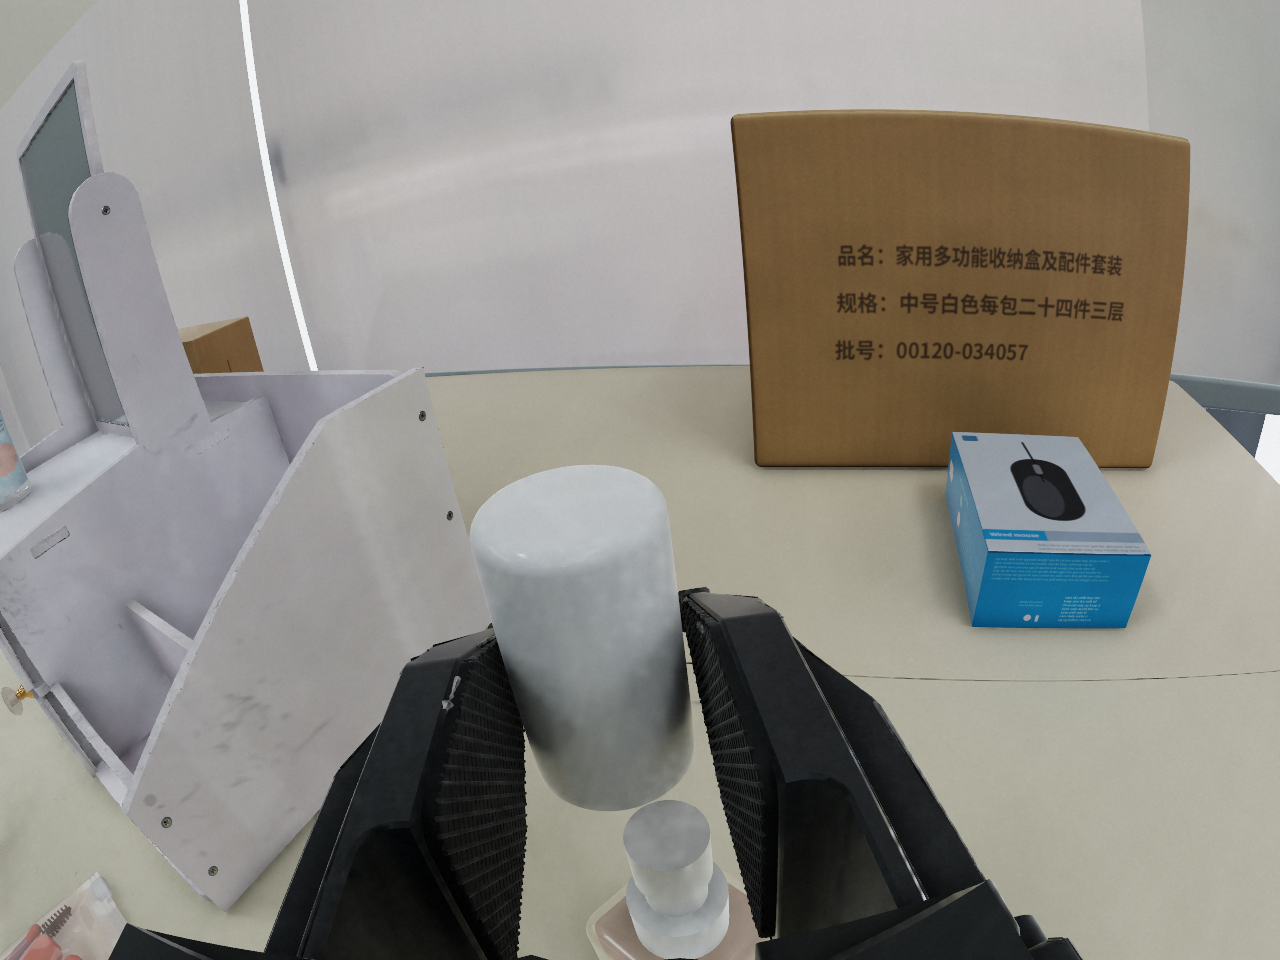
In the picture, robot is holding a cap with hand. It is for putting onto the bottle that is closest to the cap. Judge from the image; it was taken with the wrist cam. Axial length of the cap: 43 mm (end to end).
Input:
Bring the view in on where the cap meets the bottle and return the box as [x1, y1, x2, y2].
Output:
[410, 360, 1010, 960]
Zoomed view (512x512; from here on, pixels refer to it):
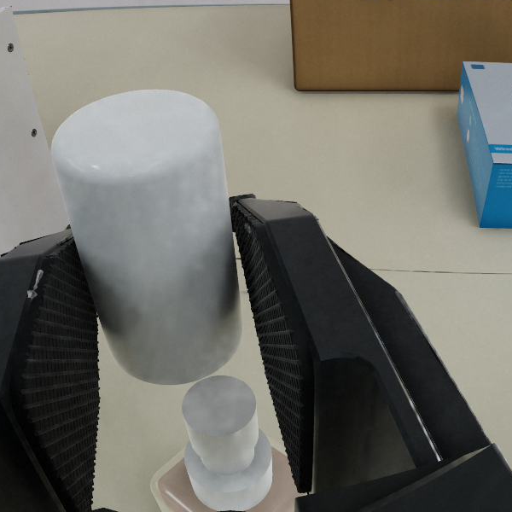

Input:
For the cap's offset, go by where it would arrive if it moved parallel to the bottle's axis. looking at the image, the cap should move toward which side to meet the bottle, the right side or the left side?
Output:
the right side

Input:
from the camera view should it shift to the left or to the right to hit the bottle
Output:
to the right

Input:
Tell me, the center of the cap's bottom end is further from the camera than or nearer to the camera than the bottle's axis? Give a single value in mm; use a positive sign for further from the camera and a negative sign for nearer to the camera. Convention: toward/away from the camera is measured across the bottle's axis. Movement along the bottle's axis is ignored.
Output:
5.7

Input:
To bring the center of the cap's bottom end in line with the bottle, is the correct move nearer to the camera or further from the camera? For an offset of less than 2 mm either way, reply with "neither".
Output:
nearer

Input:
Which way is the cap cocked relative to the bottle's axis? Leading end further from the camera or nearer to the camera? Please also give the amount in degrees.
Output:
nearer, 1°

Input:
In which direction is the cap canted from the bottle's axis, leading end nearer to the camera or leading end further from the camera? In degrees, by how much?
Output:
nearer, 1°

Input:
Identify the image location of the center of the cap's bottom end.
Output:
(175, 331)

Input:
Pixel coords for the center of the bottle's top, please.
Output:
(218, 402)

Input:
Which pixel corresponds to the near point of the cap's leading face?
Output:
(184, 385)

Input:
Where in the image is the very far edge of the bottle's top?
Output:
(211, 373)

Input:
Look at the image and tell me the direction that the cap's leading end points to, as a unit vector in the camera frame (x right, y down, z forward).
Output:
[0.11, 0.89, 0.44]

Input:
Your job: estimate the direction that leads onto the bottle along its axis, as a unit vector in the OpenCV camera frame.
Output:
[0.12, 0.88, 0.47]

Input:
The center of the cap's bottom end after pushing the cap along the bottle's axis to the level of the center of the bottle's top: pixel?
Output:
(187, 384)

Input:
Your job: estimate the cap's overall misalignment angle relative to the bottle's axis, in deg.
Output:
1°
